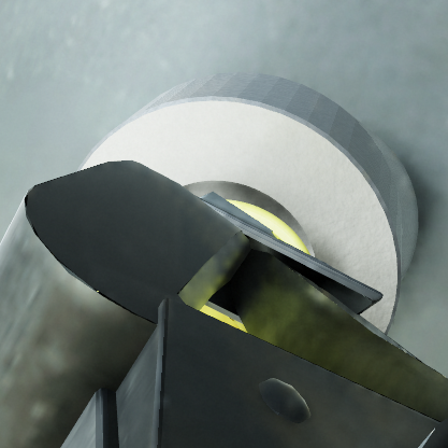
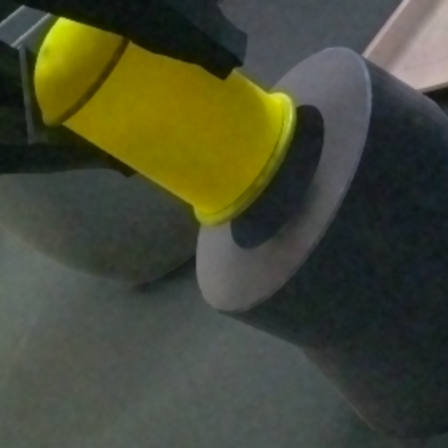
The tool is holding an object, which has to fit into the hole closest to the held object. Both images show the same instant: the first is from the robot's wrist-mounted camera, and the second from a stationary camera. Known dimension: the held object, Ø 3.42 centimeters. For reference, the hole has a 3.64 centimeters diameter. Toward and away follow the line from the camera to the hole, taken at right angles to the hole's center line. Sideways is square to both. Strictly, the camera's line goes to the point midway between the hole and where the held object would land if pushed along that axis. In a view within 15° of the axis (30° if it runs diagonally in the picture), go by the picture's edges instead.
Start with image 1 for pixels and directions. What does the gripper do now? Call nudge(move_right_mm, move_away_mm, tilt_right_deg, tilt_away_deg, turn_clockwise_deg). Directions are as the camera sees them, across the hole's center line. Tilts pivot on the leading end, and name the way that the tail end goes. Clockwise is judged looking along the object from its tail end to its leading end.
nudge(-2.4, 1.6, 3, 5, 0)
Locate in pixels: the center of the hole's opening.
[221, 271]
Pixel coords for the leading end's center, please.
[226, 291]
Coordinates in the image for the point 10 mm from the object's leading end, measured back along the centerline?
[213, 311]
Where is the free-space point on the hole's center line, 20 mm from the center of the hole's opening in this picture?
[196, 320]
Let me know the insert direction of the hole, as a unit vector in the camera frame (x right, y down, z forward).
[0.20, -0.37, 0.91]
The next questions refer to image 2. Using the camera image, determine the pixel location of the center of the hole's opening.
[275, 175]
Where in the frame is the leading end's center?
[246, 160]
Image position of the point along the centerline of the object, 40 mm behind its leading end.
[95, 58]
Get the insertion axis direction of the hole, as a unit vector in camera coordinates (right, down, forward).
[0.77, 0.41, 0.49]
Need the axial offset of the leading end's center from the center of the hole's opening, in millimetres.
9.2 mm
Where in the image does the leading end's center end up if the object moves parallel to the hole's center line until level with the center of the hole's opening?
[280, 178]
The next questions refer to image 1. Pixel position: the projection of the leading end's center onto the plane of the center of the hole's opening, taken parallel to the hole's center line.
[236, 270]
